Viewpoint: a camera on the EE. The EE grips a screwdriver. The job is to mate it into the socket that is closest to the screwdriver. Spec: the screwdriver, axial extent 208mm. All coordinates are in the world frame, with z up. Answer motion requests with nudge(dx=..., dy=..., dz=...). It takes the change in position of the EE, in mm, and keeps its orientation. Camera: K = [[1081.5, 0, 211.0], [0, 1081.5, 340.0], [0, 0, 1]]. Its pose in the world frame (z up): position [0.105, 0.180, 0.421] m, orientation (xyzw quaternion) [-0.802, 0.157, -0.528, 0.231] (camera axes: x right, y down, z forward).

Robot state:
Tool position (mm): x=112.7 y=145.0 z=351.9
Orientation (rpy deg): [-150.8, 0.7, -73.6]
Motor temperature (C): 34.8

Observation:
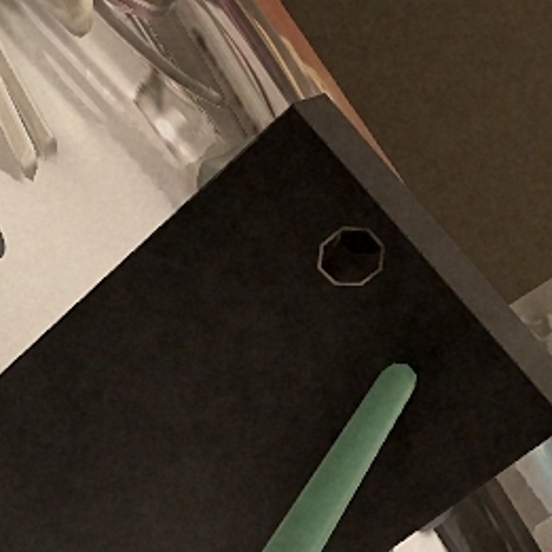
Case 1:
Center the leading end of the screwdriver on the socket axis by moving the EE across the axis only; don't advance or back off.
nudge(dx=-5.1, dy=16.5, dz=3.8)
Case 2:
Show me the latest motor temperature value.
34.8 C
